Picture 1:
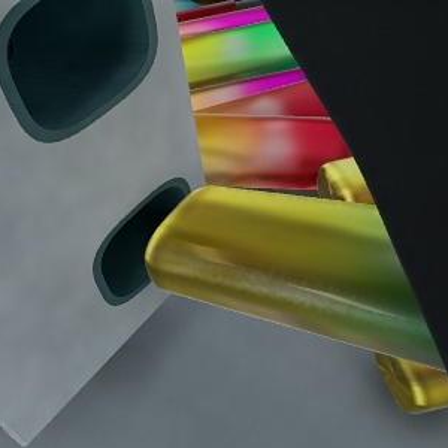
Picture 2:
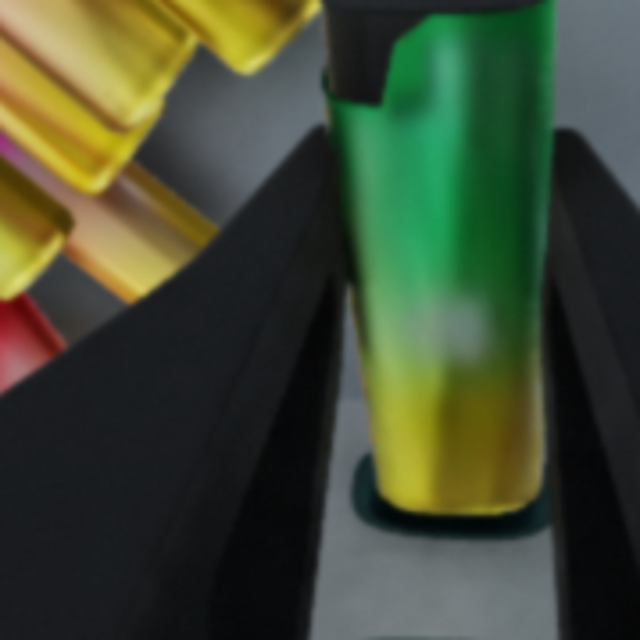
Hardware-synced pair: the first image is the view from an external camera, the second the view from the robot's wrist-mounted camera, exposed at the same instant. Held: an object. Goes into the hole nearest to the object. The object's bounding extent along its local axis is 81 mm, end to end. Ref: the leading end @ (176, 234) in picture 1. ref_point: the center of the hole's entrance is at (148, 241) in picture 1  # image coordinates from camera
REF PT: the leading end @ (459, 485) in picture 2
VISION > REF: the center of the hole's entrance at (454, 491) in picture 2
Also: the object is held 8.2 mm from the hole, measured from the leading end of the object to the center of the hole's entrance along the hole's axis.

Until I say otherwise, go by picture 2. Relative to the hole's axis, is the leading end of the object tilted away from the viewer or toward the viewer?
away
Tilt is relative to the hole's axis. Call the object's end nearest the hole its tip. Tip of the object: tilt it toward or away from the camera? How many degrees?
Toward, 2°
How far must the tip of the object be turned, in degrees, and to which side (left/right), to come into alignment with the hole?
5 degrees, left
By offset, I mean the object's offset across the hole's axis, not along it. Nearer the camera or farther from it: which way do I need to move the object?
Farther from it.
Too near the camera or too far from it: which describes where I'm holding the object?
Too near the camera.
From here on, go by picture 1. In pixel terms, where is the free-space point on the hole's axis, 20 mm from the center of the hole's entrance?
(238, 271)
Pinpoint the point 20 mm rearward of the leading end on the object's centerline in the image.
(287, 256)
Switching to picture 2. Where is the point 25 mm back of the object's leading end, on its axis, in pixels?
(454, 375)
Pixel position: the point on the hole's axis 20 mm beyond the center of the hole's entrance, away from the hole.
(464, 409)
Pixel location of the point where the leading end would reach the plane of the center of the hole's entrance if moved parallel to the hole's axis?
(456, 517)
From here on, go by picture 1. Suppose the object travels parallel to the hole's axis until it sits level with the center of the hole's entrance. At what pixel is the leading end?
(141, 224)
